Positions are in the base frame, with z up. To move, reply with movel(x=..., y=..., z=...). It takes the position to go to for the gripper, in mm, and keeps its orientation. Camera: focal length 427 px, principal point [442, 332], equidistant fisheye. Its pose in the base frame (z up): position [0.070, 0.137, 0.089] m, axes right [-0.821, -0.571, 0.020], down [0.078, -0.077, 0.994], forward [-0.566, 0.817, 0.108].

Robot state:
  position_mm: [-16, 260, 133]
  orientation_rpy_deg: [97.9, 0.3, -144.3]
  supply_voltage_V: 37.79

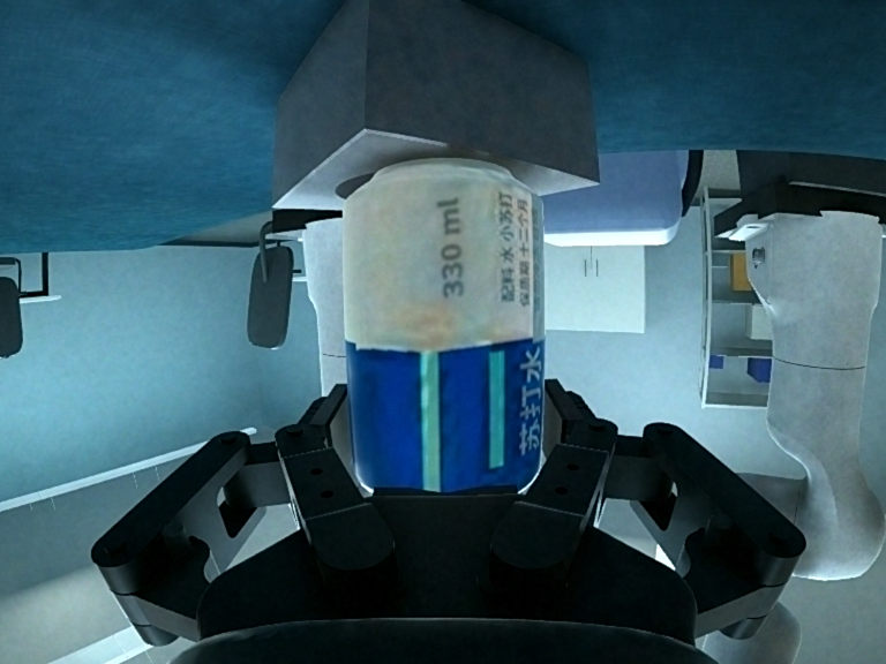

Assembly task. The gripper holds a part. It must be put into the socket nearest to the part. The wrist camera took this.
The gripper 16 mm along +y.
movel(x=-16, y=276, z=133)
